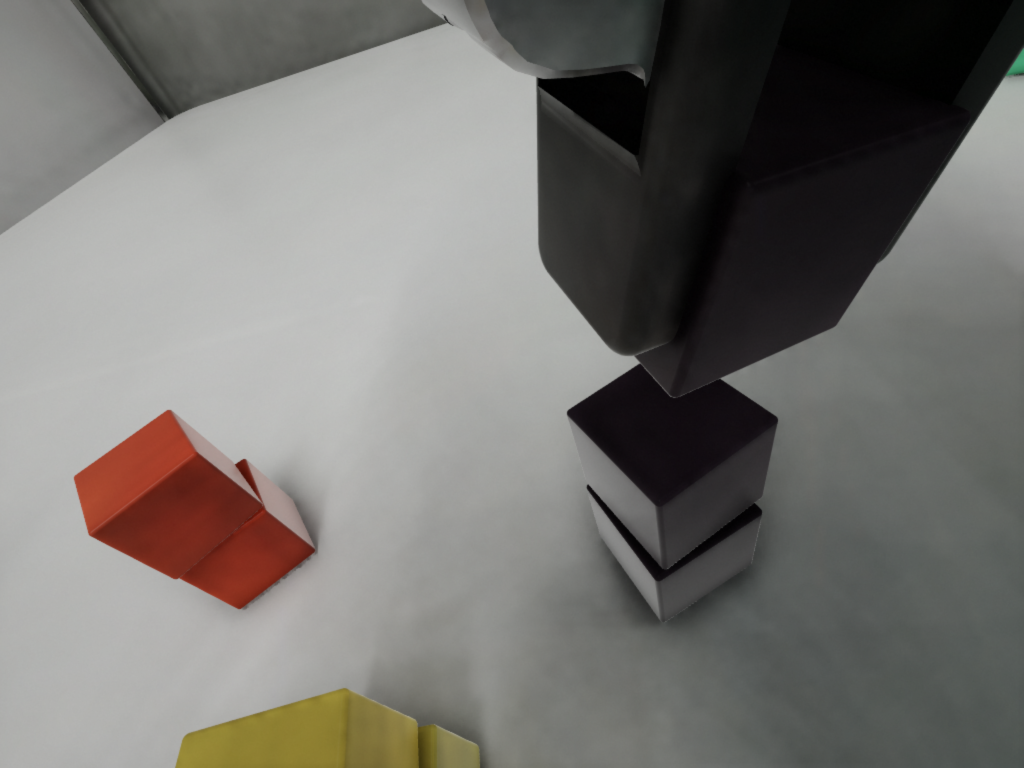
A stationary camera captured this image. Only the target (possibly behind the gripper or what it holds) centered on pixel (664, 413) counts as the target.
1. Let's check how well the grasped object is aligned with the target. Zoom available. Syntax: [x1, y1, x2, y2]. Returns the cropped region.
[460, 60, 960, 560]
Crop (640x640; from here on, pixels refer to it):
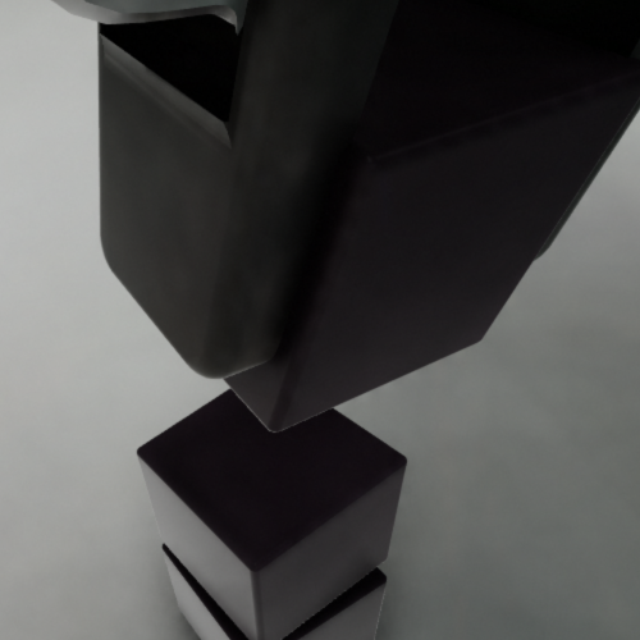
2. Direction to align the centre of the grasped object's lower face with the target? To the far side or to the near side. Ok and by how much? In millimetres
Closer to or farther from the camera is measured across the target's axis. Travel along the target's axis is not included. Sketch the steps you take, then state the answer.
Lower end at (293, 309), target at (261, 452)
Gap along the axis ≈ 25.1 mm
Pushed straight on, it lands at (294, 457)
Its miss has a component of 5.5 px to the near side
Scale that way ≈ 5.81 px/mm
Offset = 5.5 / 5.81 = 0.9 mm
Answer: far side, 0.9 mm
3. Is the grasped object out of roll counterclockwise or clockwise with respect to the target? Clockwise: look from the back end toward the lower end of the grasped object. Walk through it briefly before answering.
Across its lower end, its midline runs from (222, 246) to (383, 389)
Matched to the target, that would run from (215, 249) to (392, 384)
So it's rolled about 5° clockwise
Answer: clockwise
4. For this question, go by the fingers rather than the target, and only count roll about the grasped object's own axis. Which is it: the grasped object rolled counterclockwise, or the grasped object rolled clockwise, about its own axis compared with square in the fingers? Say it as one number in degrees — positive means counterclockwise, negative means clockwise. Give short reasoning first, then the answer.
Across its lower end, its midline runs from (222, 246) to (383, 389)
Square in the fingers, that would run from (225, 245) to (380, 390)
So it's rolled about 1° counterclockwise
Answer: 1
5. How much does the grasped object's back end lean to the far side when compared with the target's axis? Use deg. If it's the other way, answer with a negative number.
-1
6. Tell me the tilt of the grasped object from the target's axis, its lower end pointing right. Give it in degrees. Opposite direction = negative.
-13
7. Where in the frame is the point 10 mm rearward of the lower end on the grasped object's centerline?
(319, 226)
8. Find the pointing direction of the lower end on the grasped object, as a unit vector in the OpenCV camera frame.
[0.04, 0.64, 0.77]
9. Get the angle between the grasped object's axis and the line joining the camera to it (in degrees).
51°
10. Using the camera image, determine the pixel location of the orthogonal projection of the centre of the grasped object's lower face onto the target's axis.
(252, 307)
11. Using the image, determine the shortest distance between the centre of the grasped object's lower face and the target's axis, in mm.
4.3 mm
